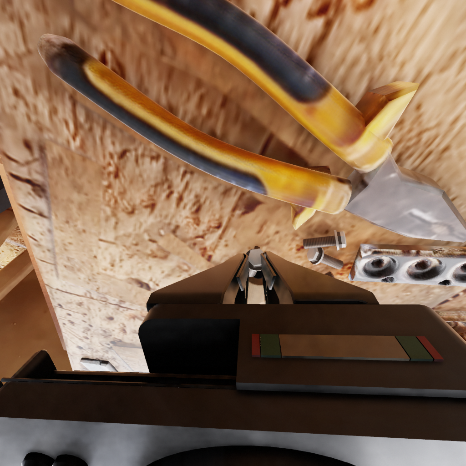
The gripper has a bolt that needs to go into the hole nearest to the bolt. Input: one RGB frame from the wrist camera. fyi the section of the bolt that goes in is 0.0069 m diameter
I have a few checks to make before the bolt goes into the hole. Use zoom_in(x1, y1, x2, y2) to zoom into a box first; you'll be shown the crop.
zoom_in(190, 220, 290, 320)
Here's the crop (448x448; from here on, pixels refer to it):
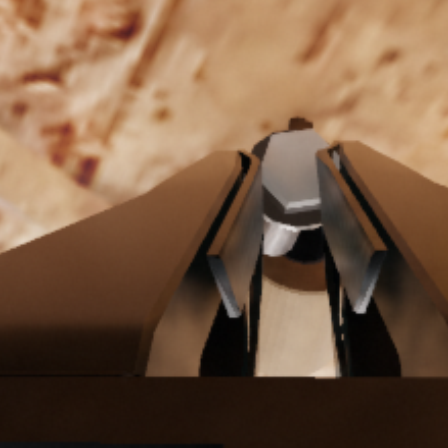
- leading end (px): (272, 234)
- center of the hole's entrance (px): (302, 239)
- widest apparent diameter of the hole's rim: 58 px
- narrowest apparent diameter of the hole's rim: 43 px
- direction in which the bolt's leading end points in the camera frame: [-0.07, 0.48, 0.88]
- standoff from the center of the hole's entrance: 2.9 mm
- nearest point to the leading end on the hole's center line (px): (306, 226)
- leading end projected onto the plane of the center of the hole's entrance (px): (269, 247)
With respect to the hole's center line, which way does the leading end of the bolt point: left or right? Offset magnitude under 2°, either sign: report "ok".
left
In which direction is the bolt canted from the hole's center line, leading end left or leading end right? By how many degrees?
left, 4°
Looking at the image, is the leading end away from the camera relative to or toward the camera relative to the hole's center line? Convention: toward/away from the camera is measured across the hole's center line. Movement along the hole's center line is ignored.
toward
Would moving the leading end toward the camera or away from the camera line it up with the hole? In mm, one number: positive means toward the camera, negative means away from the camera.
-3.1
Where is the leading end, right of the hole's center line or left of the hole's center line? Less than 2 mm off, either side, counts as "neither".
left
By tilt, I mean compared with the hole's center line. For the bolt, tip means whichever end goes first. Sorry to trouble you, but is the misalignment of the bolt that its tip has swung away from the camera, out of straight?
Yes
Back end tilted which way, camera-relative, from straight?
Toward the camera.
